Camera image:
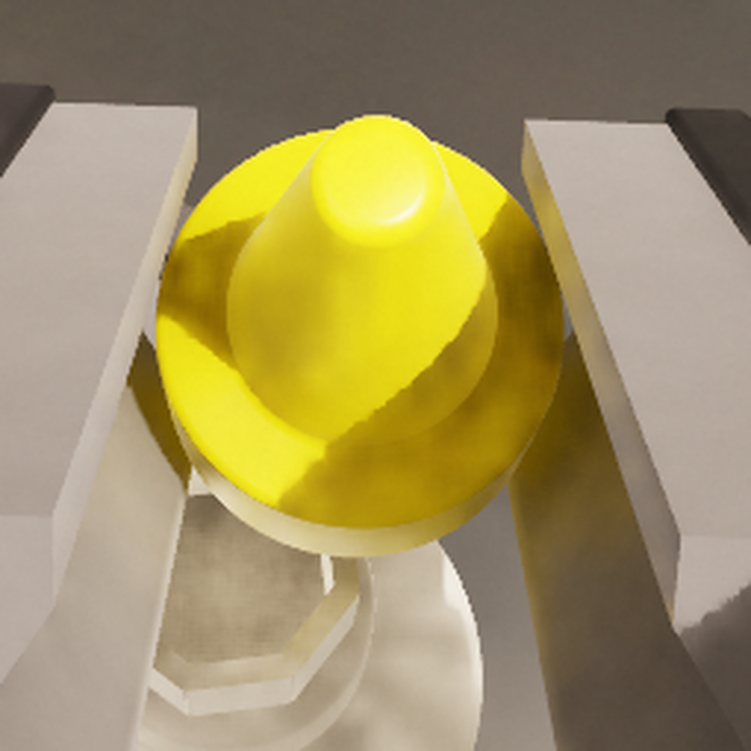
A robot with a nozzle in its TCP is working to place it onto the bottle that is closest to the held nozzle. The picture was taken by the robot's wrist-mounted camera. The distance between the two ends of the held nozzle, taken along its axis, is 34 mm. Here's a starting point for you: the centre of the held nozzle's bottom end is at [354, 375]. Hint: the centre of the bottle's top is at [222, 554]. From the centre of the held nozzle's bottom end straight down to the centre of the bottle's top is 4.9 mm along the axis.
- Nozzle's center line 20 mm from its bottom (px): [366, 274]
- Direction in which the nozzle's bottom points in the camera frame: [-0.04, 0.12, 0.99]
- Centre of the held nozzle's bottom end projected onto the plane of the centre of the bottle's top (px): [350, 402]
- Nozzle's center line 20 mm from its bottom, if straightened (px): [374, 238]

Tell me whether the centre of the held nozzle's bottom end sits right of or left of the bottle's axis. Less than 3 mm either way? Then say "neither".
Right

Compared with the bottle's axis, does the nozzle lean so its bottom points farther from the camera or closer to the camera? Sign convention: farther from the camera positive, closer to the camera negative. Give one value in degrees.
5

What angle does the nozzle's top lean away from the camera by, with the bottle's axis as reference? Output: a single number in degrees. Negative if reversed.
-5

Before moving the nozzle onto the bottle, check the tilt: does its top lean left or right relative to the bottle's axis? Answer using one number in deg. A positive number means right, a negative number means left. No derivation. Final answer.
-1

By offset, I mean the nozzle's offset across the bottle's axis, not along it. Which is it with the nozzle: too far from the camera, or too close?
Too far from the camera, 9 mm.
